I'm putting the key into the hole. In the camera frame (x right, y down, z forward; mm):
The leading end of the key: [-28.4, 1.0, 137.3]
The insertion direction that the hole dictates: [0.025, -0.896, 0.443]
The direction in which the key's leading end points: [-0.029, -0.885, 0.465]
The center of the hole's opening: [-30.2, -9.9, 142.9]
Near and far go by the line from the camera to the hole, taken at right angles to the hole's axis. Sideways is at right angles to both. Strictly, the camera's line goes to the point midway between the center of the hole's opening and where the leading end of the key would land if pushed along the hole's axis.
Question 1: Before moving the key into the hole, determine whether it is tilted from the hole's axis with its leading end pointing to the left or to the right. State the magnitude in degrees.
2.7° left

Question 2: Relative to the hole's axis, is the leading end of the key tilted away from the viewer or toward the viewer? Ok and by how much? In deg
2.1° away

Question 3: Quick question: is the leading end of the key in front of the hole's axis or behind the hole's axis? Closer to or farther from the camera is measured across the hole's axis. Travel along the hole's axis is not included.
in front

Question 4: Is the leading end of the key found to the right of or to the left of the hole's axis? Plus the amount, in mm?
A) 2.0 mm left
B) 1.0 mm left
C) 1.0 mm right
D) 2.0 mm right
D
